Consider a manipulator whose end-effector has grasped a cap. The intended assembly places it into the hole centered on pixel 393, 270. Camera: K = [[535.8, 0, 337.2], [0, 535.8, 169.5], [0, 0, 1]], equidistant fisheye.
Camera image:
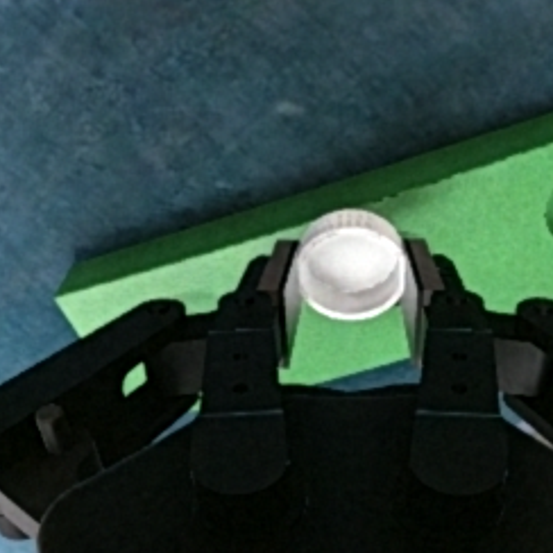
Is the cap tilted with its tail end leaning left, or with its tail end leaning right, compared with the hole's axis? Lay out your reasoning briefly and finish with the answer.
Leading end at [351, 251]
10 mm back along its center line: [351, 270]
If it were straight, that would be at [354, 269]
The difference has a component of 3.5 px left
At about 3.45 px/mm, that's 3.5 / 3.45 = 1.0 mm
Its tail end leans asin(1.0 / 10) = 6° that way, so its leading end points right
=> left
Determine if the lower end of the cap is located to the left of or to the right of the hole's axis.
left
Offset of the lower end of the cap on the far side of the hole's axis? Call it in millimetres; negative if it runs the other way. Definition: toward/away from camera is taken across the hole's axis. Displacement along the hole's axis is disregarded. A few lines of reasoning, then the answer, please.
Leading end at [351, 251], hole at [393, 270]
Gap along the axis ≈ 20.1 mm
Pushed straight in, it lands at [345, 219]
Its miss has a component of 61.2 px to the near side
Scale that way ≈ 2.4 px/mm
Offset = 61.2 / 2.4 = 25.5 mm
=> -25.5
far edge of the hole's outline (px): [401, 304]
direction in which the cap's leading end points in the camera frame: [0.02, -0.42, 0.91]
